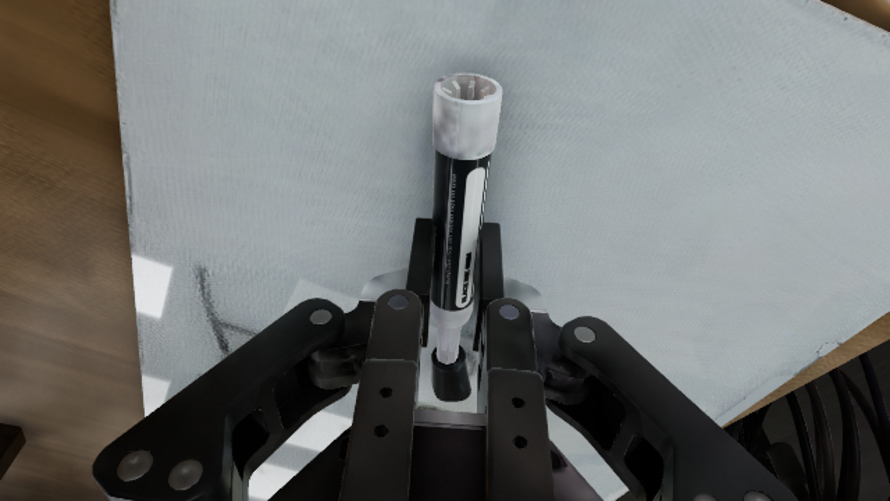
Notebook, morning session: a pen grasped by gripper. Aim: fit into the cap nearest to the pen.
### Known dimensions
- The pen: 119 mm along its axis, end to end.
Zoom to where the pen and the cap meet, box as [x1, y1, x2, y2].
[380, 280, 520, 420]
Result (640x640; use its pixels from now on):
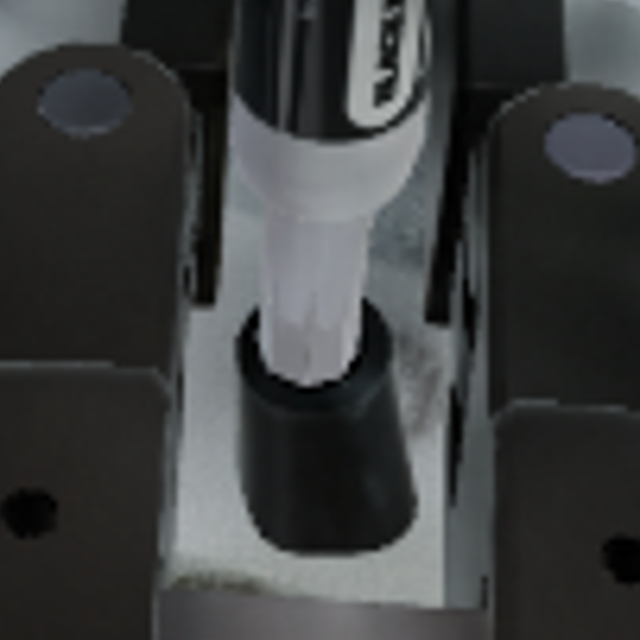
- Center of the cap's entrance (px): (313, 346)
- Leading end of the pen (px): (307, 345)
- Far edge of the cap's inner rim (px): (309, 304)
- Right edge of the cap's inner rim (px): (365, 341)
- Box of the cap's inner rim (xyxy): [262, 304, 365, 389]
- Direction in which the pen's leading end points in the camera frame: [-0.04, 0.73, 0.68]
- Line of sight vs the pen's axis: 36°
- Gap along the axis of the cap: 1.0 cm
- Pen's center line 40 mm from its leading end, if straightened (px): (279, 48)
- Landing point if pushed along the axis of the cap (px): (313, 408)
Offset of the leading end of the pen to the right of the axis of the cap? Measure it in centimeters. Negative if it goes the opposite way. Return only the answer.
-0.1
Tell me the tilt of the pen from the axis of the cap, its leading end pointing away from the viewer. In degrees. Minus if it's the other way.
+1
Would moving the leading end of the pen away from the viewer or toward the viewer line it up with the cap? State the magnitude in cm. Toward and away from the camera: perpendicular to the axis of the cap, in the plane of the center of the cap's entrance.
Away, 0.7 cm
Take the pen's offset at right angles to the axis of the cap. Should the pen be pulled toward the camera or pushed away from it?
pushed
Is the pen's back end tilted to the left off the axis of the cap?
No
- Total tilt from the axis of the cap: 6°
